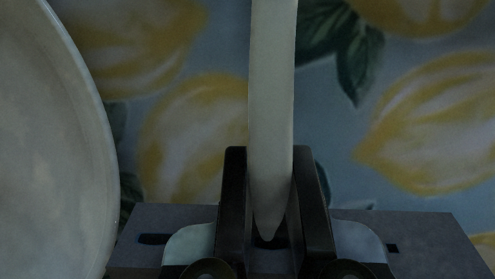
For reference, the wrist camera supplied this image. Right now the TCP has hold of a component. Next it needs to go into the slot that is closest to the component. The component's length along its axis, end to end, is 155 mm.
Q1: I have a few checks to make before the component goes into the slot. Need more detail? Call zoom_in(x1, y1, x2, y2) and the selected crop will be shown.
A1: zoom_in(220, 170, 320, 270)
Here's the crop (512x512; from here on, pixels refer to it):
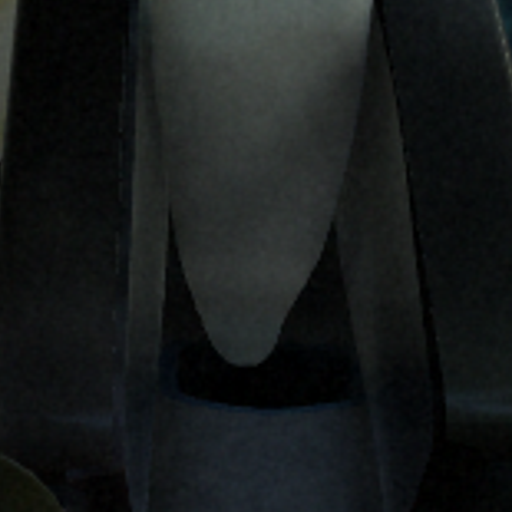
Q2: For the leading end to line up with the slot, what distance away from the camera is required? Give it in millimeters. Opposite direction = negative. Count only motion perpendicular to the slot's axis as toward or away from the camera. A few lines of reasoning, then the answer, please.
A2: Leading end at (242, 348), slot at (265, 377)
Gap along the axis ≈ 0.8 mm
Pushed straight in, it lands at (242, 355)
Its miss has a component of 20.5 px away from the camera
Scale that way ≈ 13.25 px/mm
Offset = 20.5 / 13.25 = 1.5 mm
Final answer: -1.5
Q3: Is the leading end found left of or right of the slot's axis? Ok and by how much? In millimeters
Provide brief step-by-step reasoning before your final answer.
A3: Leading end at (242, 348), slot at (265, 377)
Gap along the axis ≈ 0.8 mm
Pushed straight in, it lands at (242, 355)
Its miss has a component of 24.6 px left
Scale that way ≈ 15.25 px/mm
Offset = 24.6 / 15.25 = 1.6 mm
Final answer: 1.6 mm left
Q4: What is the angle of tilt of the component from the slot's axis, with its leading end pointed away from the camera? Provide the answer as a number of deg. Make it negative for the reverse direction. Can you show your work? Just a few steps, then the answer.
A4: If it were straight, the component would be seen about 35° from end-on
It's seen about 37° from end-on
Its tail end leans 37 - 35 = 2° away from the camera, so its leading end points towards the camera
Final answer: -2
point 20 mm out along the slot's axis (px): (280, 169)
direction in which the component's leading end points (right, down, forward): [0.01, 0.83, 0.56]
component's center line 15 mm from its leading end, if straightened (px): (250, 196)
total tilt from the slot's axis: 2°
